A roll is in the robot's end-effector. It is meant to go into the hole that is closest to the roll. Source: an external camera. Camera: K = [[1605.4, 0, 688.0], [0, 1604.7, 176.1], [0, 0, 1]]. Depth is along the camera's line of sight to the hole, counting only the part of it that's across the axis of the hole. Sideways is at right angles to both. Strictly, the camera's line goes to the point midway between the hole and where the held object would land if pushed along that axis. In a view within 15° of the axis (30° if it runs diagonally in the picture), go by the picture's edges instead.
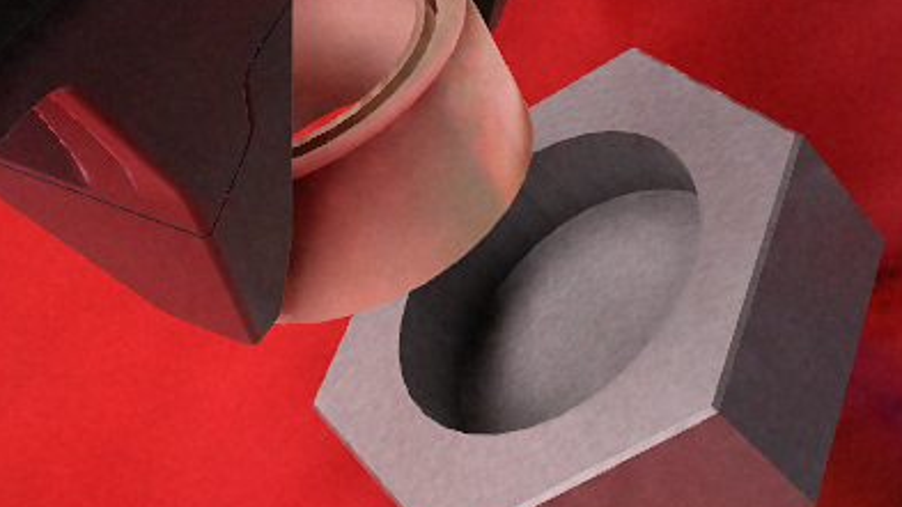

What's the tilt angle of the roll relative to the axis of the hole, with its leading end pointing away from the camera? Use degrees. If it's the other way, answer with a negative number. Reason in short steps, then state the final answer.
If it were straight, the roll would be seen about 58° from end-on
It's seen about 52° from end-on
Its rear end leans 58 - 52 = 6° toward the camera, so its leading end points away from the camera
Answer: +6
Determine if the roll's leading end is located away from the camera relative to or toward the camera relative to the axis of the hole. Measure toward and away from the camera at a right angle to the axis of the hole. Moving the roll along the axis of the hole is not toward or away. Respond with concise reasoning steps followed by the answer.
Leading end at (363, 187), hole at (543, 274)
Gap along the axis ≈ 18.4 mm
Pushed straight in, it lands at (473, 285)
Its miss has a component of 44.0 px away from the camera
Scale that way ≈ 5.89 px/mm
Offset = 44.0 / 5.89 = 7.5 mm
Answer: Away
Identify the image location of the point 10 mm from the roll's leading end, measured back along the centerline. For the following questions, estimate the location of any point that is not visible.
(317, 117)
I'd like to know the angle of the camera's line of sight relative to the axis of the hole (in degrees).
51°
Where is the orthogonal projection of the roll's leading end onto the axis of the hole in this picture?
(435, 172)
